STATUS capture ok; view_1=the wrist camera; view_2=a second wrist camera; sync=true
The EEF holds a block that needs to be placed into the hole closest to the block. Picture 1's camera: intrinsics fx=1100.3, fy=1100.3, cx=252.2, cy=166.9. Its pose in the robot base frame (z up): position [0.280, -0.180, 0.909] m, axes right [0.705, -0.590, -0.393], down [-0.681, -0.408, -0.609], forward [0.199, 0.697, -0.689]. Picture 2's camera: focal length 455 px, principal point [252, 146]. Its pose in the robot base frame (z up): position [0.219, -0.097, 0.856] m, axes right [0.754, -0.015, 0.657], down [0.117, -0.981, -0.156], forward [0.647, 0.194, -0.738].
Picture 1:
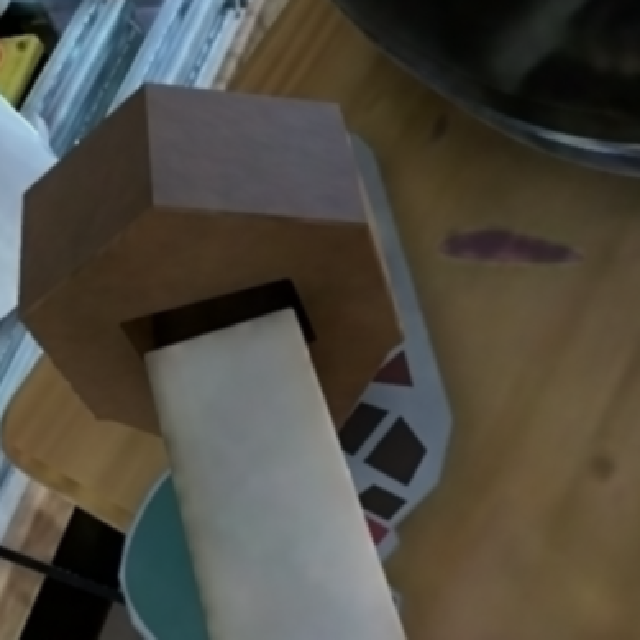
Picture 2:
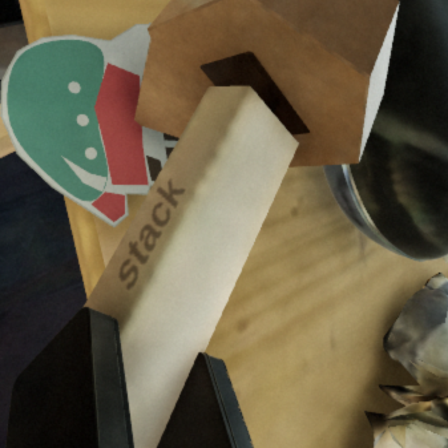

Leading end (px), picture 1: [225, 349]
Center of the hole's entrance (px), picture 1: [220, 332]
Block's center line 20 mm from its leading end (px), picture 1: [258, 464]
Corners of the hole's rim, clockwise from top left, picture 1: [117, 322], [290, 277], [317, 340], [156, 382]
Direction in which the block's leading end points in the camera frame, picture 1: [-0.26, -0.75, 0.61]
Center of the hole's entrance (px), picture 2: [255, 99]
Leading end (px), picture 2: [255, 115]
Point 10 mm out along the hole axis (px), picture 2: [239, 128]
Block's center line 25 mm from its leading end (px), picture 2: [211, 202]
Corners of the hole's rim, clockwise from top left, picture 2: [198, 65], [251, 50], [311, 132], [258, 138]
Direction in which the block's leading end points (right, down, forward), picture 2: [0.42, -0.84, 0.36]
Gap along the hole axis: 4.9 mm
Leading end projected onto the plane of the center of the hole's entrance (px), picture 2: [263, 101]
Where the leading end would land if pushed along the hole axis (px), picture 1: [222, 324]
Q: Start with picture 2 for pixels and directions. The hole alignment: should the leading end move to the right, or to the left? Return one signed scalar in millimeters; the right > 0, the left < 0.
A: -1.9
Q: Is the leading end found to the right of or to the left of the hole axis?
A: Right
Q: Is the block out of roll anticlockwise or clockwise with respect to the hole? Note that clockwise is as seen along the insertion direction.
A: Clockwise
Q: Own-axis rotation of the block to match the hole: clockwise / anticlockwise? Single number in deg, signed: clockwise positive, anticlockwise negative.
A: -6
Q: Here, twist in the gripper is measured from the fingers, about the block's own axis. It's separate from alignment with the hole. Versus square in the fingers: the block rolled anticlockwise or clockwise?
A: Clockwise
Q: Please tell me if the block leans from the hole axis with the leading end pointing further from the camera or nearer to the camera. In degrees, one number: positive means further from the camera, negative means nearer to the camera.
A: -10
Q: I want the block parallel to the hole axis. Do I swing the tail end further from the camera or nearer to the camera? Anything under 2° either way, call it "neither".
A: Nearer
